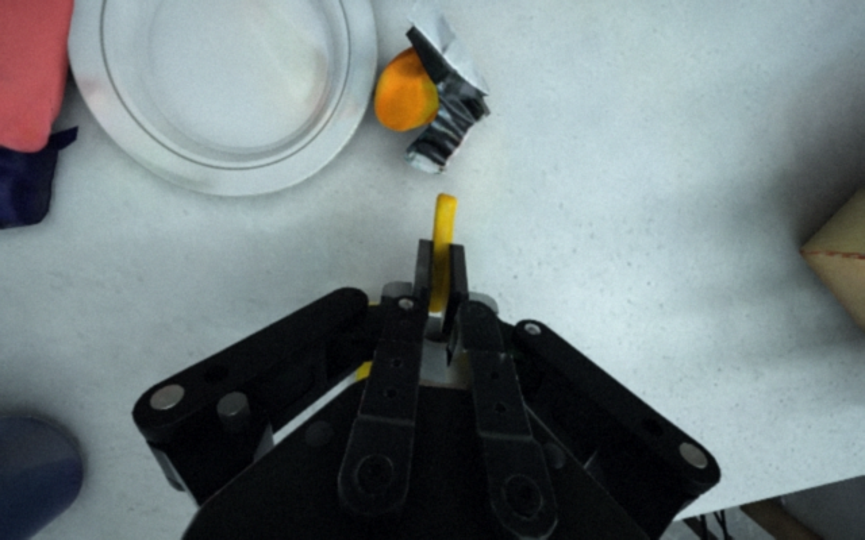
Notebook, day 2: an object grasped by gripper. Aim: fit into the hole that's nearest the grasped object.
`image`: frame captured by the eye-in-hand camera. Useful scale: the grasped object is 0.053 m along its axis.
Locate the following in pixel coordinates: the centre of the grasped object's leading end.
[430, 309]

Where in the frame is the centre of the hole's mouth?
[436, 331]

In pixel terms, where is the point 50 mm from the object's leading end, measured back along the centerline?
[447, 201]

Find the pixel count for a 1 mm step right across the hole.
2.1

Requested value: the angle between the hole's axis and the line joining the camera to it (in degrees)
59 deg

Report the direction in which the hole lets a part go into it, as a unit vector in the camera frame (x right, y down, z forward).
[-0.18, 0.91, 0.37]

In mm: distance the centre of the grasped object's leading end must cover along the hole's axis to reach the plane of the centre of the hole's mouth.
9.2 mm

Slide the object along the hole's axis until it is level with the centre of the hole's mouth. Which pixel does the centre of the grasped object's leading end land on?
[427, 326]

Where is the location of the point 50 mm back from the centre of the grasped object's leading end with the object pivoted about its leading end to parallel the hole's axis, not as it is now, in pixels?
[452, 204]

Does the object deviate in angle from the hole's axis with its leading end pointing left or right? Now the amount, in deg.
Right, 3 deg

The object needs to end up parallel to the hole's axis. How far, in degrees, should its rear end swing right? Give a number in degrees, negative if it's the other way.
3

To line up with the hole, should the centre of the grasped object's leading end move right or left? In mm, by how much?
Right, 5.0 mm

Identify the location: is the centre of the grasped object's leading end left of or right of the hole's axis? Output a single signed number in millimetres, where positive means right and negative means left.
-5.0

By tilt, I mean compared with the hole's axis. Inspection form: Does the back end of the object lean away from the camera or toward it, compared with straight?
The back end leans 9° away from the camera.

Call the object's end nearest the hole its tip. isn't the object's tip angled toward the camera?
yes

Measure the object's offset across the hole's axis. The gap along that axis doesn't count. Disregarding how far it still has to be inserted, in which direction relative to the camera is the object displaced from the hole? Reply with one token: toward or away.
away

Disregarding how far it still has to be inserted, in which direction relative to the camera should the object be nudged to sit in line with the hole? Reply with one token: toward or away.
toward

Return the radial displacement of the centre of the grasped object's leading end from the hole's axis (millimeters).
5.4 mm

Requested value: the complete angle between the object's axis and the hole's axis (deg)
10 deg
